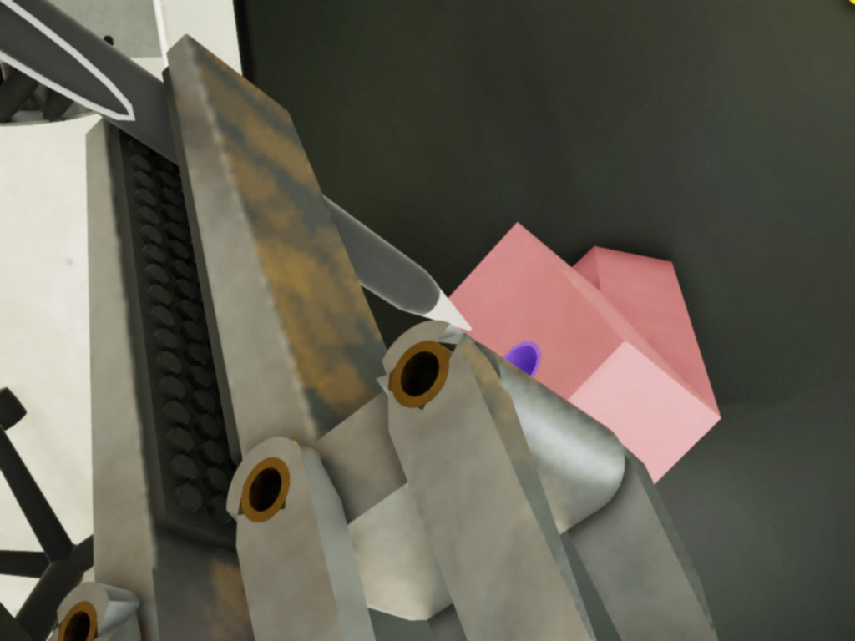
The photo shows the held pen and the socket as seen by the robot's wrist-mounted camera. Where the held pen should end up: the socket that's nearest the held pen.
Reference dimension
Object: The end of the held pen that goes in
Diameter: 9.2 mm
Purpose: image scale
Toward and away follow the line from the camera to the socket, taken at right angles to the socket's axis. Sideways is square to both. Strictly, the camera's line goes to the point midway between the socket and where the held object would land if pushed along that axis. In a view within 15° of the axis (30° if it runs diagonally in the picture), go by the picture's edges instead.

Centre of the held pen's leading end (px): [470, 329]
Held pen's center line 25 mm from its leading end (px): [393, 276]
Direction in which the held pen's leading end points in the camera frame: [0.61, 0.40, 0.69]
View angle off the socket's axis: 52 degrees
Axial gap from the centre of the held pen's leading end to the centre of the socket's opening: 17.4 mm
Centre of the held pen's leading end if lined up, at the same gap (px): [463, 327]
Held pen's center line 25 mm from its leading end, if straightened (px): [382, 265]
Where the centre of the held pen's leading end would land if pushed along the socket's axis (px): [524, 368]
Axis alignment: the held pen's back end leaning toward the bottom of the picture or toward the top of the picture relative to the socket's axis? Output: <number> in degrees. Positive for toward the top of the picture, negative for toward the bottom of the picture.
-1
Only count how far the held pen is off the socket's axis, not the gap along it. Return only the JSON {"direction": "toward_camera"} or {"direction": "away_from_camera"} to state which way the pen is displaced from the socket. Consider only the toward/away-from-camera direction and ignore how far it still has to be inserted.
{"direction": "toward_camera"}
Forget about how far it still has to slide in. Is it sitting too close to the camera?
Yes
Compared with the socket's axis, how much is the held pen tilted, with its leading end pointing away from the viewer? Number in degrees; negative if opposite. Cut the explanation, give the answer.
11
